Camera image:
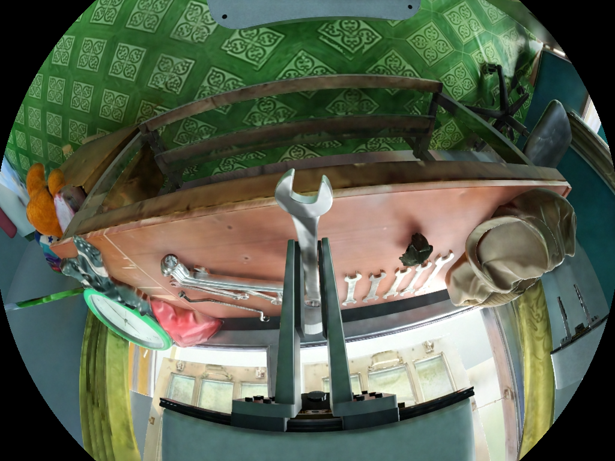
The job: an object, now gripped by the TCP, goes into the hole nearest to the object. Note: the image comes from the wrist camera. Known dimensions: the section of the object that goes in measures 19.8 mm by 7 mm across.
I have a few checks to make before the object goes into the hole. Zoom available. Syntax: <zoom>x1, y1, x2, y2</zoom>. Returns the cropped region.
<zoom>260, 250, 360, 350</zoom>
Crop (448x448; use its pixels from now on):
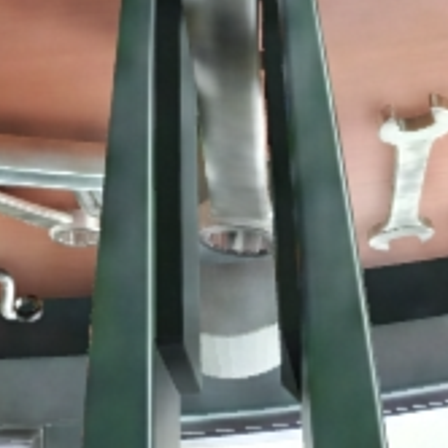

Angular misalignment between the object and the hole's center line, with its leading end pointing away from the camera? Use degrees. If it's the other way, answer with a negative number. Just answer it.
-0.6

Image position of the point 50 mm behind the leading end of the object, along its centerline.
(234, 146)

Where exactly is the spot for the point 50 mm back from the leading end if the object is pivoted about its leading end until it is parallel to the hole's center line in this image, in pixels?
(236, 149)

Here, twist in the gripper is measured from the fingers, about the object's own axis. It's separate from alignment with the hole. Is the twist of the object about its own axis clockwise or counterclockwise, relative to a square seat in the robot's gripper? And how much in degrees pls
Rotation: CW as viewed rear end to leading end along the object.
Clockwise, 8.8°

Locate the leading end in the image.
(243, 243)

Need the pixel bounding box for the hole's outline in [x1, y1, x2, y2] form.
[170, 213, 280, 268]

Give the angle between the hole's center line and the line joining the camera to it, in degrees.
19.5°

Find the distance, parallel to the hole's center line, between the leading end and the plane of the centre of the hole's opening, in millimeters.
4.5 mm

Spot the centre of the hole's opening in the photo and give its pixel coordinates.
(224, 240)

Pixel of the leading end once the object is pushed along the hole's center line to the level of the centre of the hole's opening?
(243, 249)

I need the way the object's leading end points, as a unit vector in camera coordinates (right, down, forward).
[0.06, 0.63, 0.77]

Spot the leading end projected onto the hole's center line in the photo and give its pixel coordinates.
(223, 234)

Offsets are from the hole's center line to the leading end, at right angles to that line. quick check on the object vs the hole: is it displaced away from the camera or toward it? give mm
toward the camera, 2.6 mm

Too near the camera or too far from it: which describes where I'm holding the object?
Too near the camera.

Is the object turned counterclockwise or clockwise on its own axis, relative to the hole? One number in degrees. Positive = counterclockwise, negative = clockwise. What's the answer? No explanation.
-12.3
